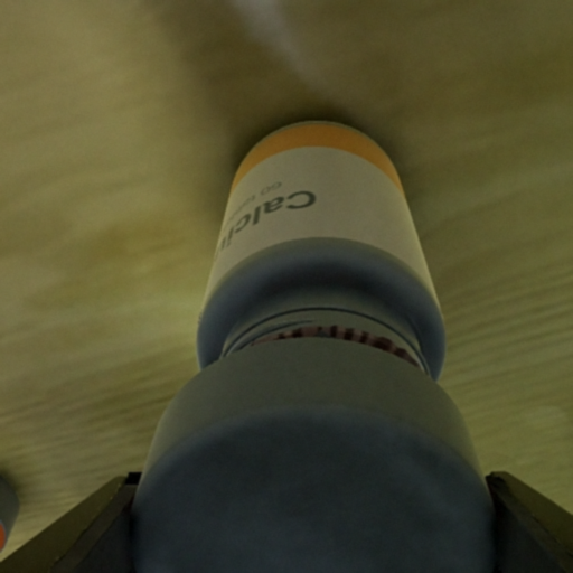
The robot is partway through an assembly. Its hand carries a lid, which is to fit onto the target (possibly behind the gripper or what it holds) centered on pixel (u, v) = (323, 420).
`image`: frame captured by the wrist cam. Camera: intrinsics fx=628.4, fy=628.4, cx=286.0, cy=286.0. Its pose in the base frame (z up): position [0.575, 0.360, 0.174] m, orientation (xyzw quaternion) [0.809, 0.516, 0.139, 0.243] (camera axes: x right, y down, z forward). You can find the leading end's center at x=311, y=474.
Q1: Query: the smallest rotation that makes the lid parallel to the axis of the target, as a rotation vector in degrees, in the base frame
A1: [2, 6, 0]
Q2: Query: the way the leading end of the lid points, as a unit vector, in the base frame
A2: [0.11, -0.04, -0.99]
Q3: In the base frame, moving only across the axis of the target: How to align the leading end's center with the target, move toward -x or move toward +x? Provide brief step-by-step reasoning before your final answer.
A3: Move to the right ≈ 2.1 mm, along [0.39, 0.92, 0.00]
Move further from the camera ≈ 1.8 mm, along [0.92, -0.39, 0.00]
x: 2.1 × 0.39 + 1.8 × 0.92 = 2.5 mm
So: +x
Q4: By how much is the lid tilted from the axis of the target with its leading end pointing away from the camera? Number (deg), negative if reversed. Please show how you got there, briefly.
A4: If it were straight, the lid would be seen about 49° from end-on
It's seen about 43° from end-on
Its rear end leans 49 - 43 = 6° nearer to the camera, so its leading end points further from the camera
So: +6
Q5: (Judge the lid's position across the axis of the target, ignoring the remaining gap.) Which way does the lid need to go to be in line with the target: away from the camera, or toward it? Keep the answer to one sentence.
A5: It needs to go away from the camera.
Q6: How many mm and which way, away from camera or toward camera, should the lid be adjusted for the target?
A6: 1.8 mm away from the camera.
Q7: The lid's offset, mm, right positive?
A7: -2.1 mm
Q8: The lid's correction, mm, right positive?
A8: 2.1 mm
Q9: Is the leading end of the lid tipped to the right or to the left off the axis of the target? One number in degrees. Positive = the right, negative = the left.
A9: 0
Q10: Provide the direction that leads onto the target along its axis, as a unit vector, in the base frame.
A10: [0.00, 0.00, -1.00]
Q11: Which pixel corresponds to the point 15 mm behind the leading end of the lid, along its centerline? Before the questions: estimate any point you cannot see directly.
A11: x=311, y=552
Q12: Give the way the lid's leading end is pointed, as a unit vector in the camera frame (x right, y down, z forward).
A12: [0.03, -0.44, 0.90]
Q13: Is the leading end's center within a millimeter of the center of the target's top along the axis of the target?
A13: no
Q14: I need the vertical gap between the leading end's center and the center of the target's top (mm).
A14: 13.8 mm
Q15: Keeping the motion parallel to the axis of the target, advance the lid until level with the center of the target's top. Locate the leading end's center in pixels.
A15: x=310, y=412
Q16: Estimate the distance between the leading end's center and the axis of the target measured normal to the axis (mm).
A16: 2.8 mm
